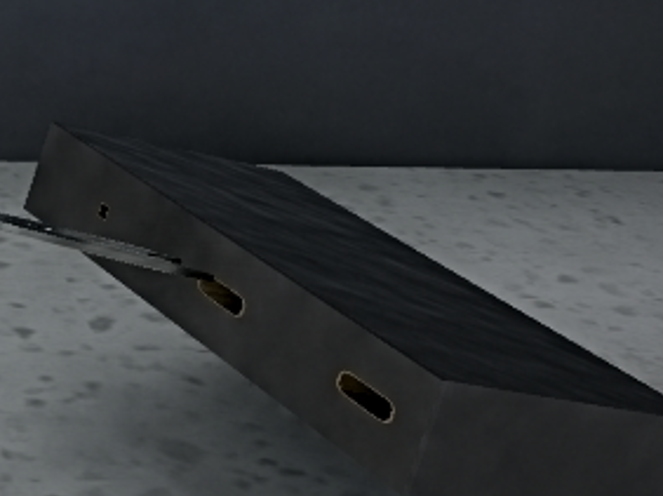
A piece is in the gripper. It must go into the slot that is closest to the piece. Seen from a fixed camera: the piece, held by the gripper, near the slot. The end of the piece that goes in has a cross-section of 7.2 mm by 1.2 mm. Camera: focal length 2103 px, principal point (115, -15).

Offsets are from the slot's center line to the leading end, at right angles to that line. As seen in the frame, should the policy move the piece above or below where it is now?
Below

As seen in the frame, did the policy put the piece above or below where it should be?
Above

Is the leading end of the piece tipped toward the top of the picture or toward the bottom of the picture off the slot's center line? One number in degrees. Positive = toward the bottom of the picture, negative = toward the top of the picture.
3

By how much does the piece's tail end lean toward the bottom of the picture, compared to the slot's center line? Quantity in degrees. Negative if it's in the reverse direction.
-3

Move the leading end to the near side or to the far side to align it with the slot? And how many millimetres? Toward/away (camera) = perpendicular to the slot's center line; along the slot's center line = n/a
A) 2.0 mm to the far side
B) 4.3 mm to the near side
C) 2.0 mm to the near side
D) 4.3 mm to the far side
C

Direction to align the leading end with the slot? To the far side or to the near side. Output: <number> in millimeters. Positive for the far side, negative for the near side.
-2.0

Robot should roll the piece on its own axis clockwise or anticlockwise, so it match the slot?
clockwise

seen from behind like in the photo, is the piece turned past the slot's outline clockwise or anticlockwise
anticlockwise
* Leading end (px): (195, 270)
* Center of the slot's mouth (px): (221, 294)
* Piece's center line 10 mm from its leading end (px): (115, 250)
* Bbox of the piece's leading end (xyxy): [176, 258, 215, 281]
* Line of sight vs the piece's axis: 53 degrees
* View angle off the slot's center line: 54 degrees
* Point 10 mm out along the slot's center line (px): (139, 279)
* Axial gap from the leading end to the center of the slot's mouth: 2.2 mm
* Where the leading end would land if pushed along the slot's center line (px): (212, 273)
